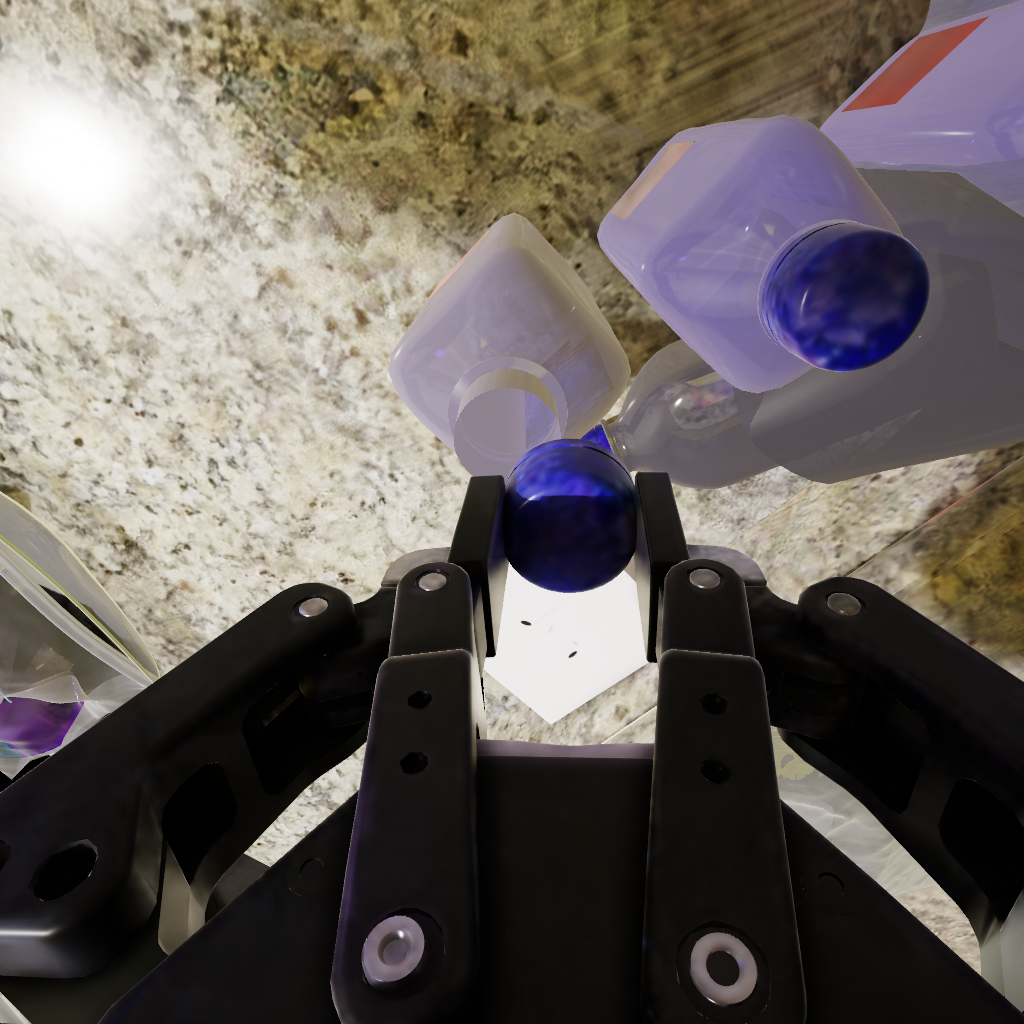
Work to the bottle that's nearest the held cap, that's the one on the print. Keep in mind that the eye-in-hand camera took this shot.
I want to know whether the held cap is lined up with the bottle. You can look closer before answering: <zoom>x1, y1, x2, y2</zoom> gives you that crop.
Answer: <zoom>370, 290, 740, 660</zoom>
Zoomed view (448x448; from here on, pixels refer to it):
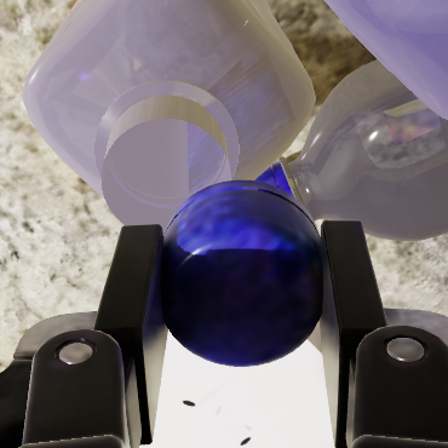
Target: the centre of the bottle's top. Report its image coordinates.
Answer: (166, 181)
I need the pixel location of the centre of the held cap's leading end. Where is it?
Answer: (241, 252)
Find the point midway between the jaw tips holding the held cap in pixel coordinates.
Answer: (240, 268)
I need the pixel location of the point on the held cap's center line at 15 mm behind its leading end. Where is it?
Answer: (240, 293)
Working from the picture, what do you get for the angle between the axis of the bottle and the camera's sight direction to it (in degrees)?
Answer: 22.4°
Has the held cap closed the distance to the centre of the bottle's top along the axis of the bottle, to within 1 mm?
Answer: No
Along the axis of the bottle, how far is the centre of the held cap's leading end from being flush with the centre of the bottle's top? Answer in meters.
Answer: 0.0108 m
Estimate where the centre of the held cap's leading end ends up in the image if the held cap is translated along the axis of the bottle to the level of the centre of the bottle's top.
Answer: (237, 227)
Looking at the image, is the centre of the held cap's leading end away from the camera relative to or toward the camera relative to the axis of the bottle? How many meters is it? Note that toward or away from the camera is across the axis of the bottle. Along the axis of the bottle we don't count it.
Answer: Away, 0.0117 m
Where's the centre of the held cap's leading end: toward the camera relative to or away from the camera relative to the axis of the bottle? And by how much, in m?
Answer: Away, 0.0117 m
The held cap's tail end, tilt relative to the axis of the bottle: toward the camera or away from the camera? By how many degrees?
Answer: Away, 1.2°
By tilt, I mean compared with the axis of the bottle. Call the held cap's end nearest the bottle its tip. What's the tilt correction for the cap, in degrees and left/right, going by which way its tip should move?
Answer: 5.4° left
